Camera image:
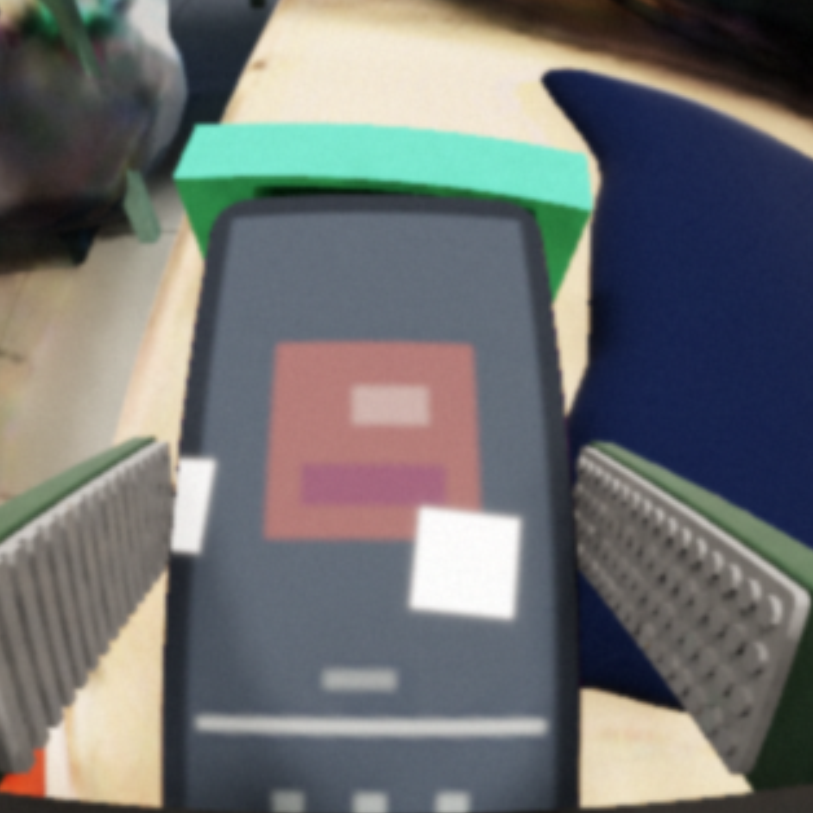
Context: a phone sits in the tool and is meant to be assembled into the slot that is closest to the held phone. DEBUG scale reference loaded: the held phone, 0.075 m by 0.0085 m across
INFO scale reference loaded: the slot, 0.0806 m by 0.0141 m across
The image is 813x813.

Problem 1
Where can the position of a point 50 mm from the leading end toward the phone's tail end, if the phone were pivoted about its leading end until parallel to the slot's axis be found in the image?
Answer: [348, 377]
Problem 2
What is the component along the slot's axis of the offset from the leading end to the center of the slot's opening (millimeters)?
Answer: 24.2 mm
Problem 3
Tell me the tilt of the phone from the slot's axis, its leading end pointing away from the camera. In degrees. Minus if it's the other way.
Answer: 0
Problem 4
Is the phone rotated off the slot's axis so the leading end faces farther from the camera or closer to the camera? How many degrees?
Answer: 0°
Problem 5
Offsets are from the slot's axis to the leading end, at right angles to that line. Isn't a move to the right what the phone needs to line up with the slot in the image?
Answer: Yes
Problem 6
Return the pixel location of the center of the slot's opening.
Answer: [393, 208]
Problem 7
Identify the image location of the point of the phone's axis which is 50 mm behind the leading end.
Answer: [374, 380]
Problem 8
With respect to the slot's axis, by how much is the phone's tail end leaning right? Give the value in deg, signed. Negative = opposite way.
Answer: +6
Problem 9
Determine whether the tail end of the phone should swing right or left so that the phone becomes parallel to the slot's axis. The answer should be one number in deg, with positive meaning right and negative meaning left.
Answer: -6
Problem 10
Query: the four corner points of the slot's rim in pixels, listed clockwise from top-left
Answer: [250, 185], [539, 210], [529, 241], [258, 218]
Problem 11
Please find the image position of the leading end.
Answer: [376, 202]
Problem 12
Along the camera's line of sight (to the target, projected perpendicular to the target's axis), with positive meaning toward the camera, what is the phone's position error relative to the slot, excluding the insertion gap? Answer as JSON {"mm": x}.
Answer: {"mm": 25.0}
